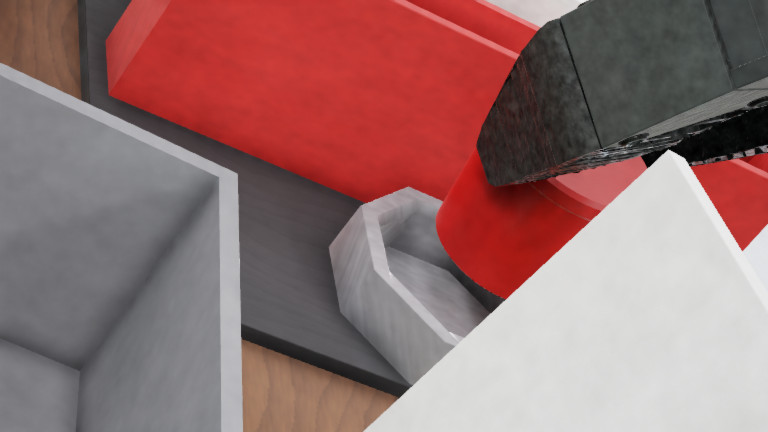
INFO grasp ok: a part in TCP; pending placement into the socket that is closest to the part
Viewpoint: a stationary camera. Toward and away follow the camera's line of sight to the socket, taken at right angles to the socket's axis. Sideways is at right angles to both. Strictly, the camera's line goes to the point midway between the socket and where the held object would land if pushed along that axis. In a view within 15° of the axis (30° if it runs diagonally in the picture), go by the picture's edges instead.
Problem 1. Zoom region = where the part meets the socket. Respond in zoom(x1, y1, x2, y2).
zoom(260, 62, 630, 432)
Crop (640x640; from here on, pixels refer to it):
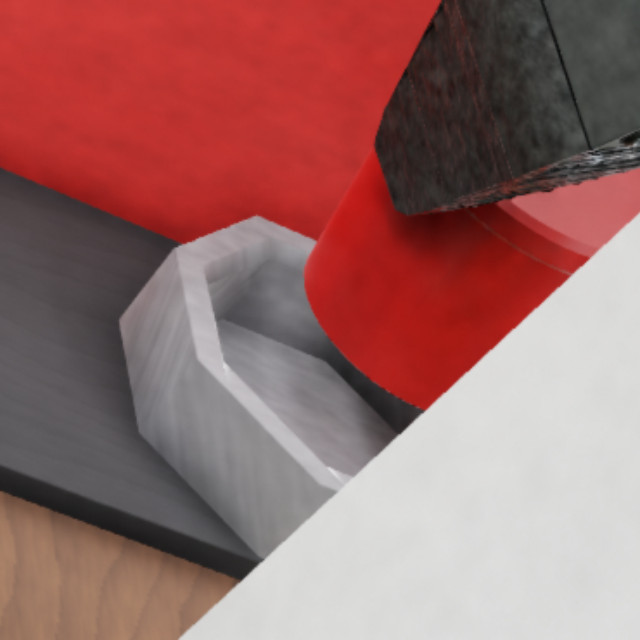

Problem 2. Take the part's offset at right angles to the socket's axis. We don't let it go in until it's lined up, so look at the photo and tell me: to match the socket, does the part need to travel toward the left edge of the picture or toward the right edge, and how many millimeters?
Toward the left edge, 2 mm

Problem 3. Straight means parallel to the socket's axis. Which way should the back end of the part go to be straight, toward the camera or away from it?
Away from the camera, by 3°.

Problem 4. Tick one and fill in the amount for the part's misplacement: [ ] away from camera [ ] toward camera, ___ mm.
Toward camera, 1 mm

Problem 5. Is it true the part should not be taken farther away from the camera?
No

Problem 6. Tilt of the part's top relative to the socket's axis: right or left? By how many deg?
Left, 1 degree

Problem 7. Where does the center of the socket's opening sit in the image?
(355, 371)

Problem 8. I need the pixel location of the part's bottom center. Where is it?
(407, 329)

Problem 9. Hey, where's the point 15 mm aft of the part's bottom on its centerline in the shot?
(470, 249)

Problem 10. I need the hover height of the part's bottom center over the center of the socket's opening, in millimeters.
10 mm

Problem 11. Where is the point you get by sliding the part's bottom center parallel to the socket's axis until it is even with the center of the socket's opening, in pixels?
(363, 382)

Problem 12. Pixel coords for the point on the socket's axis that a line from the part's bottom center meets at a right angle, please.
(399, 318)

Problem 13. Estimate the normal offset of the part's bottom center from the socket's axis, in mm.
2 mm
